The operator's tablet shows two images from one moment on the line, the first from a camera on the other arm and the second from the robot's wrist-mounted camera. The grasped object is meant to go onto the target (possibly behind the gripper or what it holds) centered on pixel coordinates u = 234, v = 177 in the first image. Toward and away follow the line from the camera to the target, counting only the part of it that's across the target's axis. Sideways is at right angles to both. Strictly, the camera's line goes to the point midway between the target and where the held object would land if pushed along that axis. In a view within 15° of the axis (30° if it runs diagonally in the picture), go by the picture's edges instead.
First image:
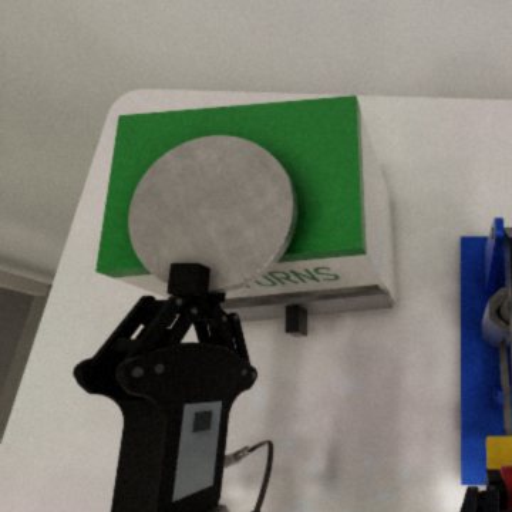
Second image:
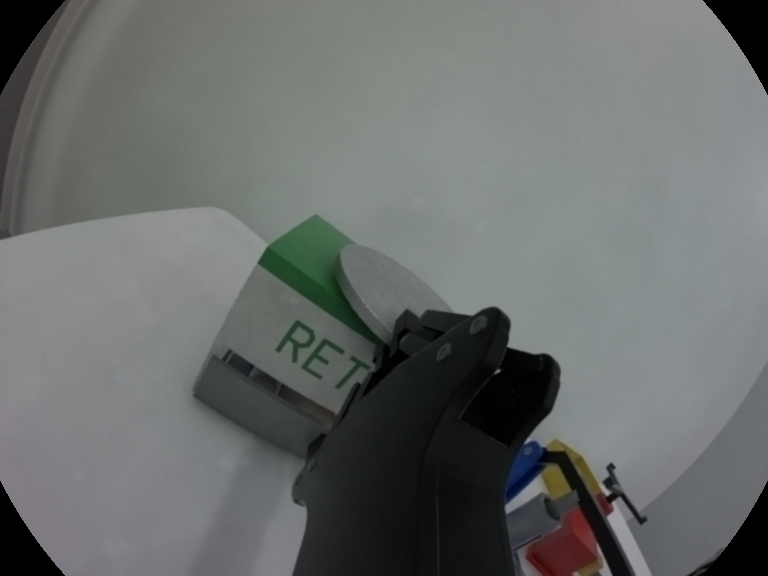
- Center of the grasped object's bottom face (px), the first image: (217, 215)
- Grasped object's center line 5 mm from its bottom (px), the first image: (211, 211)
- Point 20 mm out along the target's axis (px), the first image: (211, 154)
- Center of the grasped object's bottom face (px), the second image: (410, 310)
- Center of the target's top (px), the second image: (402, 300)
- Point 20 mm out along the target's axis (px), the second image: (421, 278)
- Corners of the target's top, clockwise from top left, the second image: (266, 245), (315, 213), (463, 324), (512, 411)
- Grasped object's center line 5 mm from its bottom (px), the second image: (416, 304)
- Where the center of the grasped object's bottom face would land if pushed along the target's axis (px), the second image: (403, 319)
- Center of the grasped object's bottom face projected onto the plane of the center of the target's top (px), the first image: (225, 221)

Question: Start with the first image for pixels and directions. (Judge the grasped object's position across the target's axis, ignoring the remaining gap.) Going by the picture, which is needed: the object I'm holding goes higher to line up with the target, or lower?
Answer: higher

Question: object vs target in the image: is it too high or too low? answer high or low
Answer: low

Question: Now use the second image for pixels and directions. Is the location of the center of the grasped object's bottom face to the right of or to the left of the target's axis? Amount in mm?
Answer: Right, 8.2 mm

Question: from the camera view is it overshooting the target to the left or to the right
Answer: to the right
